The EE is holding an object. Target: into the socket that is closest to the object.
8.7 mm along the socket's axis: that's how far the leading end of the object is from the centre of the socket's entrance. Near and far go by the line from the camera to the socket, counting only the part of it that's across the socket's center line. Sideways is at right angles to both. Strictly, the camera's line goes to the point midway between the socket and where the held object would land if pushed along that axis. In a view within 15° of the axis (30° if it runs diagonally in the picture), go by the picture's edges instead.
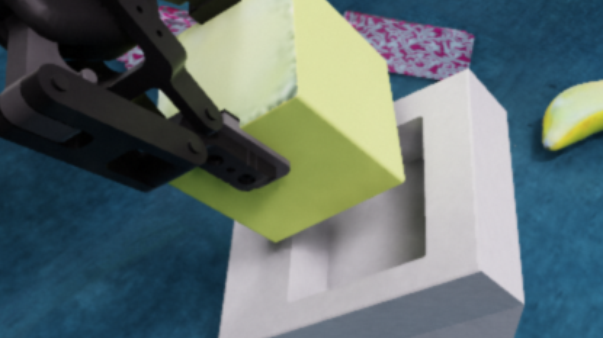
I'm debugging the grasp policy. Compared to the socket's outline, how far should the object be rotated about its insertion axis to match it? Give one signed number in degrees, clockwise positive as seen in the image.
6°

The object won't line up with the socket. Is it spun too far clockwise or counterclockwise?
It's spun 6° too far counterclockwise.

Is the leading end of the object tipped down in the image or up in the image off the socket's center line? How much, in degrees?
Up, 1°

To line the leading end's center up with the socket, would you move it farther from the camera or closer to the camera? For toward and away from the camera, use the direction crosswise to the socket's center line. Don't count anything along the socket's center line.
Closer

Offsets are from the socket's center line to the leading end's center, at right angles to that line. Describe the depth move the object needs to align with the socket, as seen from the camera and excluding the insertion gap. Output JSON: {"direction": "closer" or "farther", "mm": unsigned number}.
{"direction": "closer", "mm": 26.7}

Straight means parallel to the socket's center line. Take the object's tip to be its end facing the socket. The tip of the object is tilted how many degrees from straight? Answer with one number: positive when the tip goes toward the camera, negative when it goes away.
-3°

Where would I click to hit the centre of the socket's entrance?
(355, 208)

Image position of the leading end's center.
(332, 150)

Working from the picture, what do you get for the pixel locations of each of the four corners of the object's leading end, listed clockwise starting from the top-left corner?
(270, 124), (388, 60), (406, 182), (275, 244)

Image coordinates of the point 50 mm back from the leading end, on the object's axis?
(257, 93)

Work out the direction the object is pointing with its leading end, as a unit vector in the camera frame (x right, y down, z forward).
[0.49, 0.40, 0.77]

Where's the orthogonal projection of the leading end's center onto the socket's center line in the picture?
(343, 199)

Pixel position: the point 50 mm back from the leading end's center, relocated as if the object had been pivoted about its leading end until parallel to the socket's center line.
(255, 89)

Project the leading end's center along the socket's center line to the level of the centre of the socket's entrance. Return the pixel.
(344, 160)
